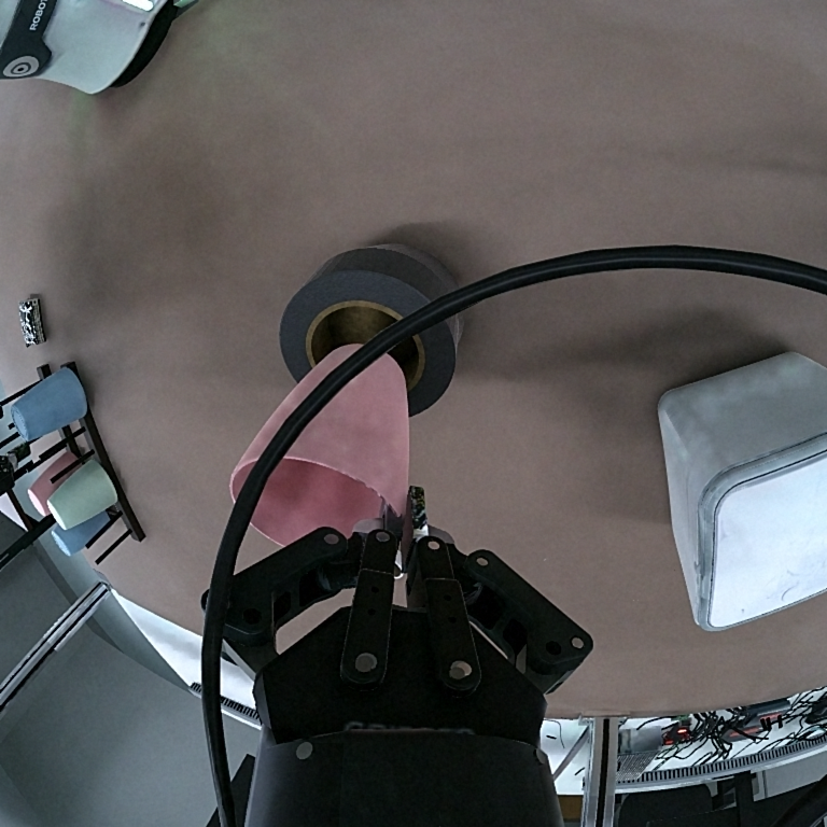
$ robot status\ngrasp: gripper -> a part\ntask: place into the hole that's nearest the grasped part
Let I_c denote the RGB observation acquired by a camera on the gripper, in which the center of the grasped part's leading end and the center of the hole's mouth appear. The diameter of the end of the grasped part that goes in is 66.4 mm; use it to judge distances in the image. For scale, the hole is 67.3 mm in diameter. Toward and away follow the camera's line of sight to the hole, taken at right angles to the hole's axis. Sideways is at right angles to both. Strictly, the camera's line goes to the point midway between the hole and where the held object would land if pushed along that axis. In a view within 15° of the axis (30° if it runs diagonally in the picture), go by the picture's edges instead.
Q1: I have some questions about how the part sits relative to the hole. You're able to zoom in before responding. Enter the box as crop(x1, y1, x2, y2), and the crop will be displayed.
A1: crop(130, 210, 530, 610)
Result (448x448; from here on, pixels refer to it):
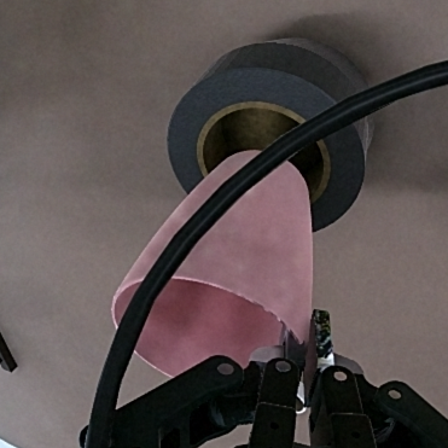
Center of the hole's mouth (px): x=261, y=163
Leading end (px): x=261, y=189
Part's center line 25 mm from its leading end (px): x=250, y=218
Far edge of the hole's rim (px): x=245, y=206
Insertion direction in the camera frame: [0.13, -0.67, 0.73]
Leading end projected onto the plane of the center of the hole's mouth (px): x=262, y=185
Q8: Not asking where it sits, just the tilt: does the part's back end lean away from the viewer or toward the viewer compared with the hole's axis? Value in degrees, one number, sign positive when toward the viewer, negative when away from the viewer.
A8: 1
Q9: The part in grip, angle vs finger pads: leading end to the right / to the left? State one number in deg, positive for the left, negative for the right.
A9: -5
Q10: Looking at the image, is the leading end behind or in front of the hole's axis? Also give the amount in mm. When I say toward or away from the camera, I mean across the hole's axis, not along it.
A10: Behind, 14 mm
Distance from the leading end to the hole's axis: 15 mm
